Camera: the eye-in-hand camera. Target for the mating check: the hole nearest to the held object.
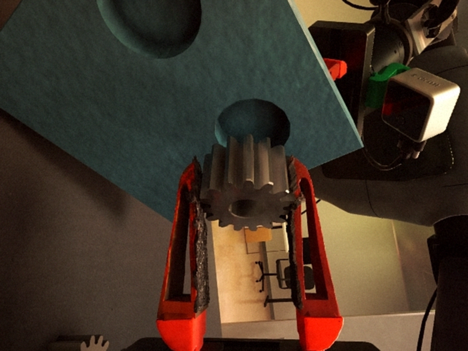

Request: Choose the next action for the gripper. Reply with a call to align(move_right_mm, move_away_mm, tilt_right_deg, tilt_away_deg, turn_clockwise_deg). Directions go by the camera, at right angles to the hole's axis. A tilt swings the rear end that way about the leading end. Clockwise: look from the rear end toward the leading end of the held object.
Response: align(2.6, 2.7, -1, -5, 0)
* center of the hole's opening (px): (252, 131)
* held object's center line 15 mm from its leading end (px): (246, 190)
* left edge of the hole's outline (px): (214, 131)
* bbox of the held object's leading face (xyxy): [204, 133, 290, 189]
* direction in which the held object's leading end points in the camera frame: [0.03, -0.78, 0.62]
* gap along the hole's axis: 30 mm
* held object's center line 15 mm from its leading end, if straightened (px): (246, 188)
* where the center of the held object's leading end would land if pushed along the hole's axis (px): (247, 128)
